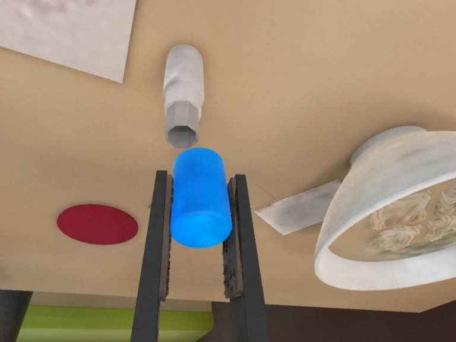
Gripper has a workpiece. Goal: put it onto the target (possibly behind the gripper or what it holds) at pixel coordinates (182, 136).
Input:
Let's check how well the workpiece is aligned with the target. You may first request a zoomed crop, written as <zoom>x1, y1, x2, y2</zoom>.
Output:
<zoom>90, 80, 270, 260</zoom>
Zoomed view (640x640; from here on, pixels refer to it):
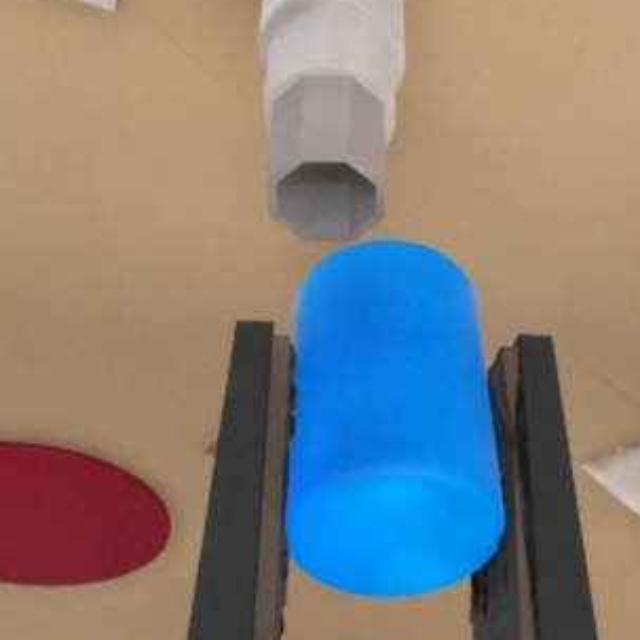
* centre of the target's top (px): (326, 199)
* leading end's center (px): (386, 309)
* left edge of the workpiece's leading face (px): (295, 308)
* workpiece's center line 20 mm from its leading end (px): (391, 421)
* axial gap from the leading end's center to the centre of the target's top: 25.6 mm
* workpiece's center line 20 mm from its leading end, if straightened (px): (388, 431)
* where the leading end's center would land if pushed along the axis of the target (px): (384, 181)
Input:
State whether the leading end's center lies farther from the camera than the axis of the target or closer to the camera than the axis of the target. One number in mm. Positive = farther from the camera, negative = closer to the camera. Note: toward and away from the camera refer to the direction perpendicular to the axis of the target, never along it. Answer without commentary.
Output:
-4.0
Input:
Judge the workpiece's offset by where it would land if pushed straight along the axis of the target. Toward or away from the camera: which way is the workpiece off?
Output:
Toward the camera
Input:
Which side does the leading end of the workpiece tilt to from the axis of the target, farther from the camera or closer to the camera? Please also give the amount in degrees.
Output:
6° farther
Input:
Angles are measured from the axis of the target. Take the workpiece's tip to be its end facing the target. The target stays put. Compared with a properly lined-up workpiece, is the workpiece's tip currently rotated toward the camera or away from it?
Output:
The tip is rotated 6° away from the camera.
